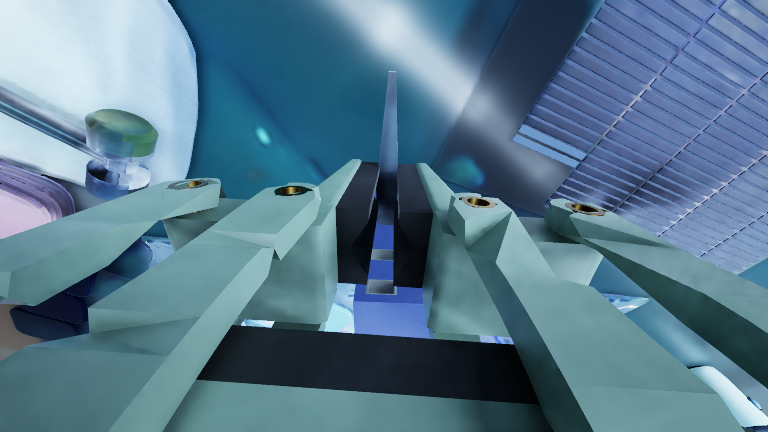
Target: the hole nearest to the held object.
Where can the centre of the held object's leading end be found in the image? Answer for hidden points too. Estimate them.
[385, 222]
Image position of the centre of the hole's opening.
[382, 254]
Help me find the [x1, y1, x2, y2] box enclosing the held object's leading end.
[376, 219, 394, 225]
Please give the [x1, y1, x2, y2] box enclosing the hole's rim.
[370, 249, 393, 260]
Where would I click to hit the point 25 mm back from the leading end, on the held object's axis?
[387, 175]
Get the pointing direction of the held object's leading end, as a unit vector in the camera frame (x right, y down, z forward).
[-0.03, 0.78, 0.63]
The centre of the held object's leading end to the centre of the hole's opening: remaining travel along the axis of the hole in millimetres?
22.8 mm
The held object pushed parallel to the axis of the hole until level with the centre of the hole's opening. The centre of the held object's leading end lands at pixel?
[383, 257]
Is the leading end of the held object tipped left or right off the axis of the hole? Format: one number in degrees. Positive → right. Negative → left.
0
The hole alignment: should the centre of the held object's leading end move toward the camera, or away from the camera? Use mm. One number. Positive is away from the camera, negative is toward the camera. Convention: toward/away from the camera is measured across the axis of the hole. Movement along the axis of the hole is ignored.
2.2
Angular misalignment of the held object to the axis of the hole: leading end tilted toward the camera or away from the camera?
Away
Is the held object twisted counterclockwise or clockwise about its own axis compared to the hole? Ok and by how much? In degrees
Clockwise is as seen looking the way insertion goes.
2° clockwise
